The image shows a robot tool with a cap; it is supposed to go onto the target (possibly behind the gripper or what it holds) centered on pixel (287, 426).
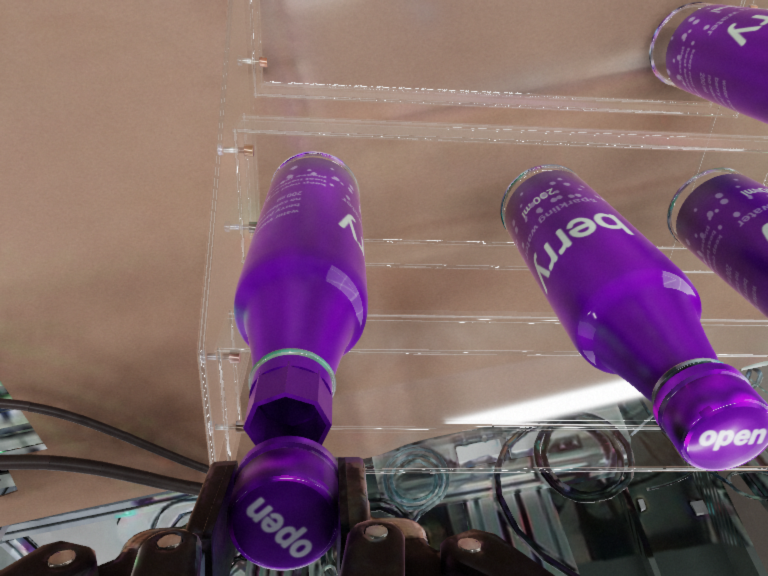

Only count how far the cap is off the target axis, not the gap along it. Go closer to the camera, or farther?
Closer.

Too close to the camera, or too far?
Too far.

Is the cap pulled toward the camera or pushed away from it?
pushed

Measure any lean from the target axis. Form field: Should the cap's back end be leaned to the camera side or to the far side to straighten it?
The back end should be leaned 15° to the far side.

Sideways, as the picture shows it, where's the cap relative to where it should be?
Too far right
